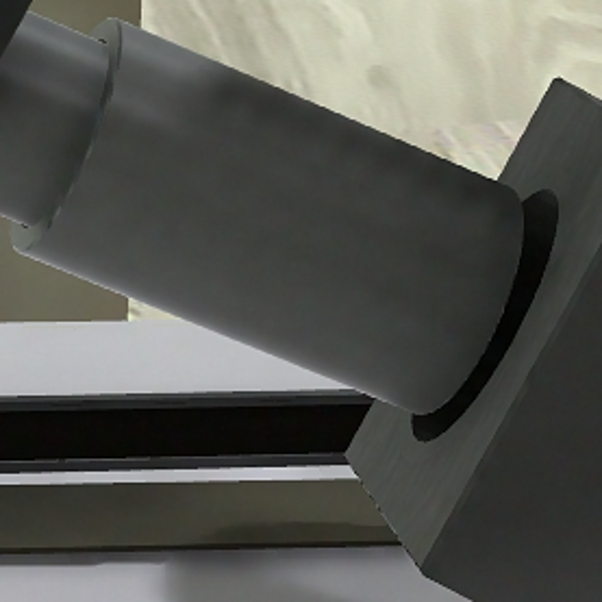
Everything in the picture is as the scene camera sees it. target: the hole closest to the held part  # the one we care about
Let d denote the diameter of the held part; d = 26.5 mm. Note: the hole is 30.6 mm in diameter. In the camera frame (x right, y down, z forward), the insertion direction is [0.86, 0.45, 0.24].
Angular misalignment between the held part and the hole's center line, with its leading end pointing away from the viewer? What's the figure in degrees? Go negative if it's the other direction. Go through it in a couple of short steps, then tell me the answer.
If it were straight, the held part would be seen about 75° from end-on
It's seen about 71° from end-on
Its tail end leans 75 - 71 = 4° toward the viewer, so its leading end points away from the viewer
Answer: 4
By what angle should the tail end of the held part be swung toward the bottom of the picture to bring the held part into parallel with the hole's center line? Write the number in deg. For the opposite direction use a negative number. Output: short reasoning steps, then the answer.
Leading end at (464, 301)
50 mm back along its center line: (46, 126)
If it were straight, that would be at (57, 86)
The difference has a component of 40.4 px toward the bottom of the picture
At about 9.54 px/mm, that's 40.4 / 9.54 = 4.2 mm
Its tail end leans asin(4.2 / 50) = 5° that way, so its leading end points toward the top of the picture
Answer: -5
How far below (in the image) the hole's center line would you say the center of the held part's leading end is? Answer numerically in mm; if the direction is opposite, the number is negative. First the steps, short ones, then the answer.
Leading end at (464, 301), hole at (484, 315)
Gap along the axis ≈ 2.6 mm
Pushed straight in, it lands at (485, 312)
Its miss has a component of 3.2 px toward the top of the picture
Scale that way ≈ 9.25 px/mm
Offset = 3.2 / 9.25 = 0.3 mm
Answer: -0.3
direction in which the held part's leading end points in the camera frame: [0.88, 0.37, 0.31]
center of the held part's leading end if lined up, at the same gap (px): (463, 304)
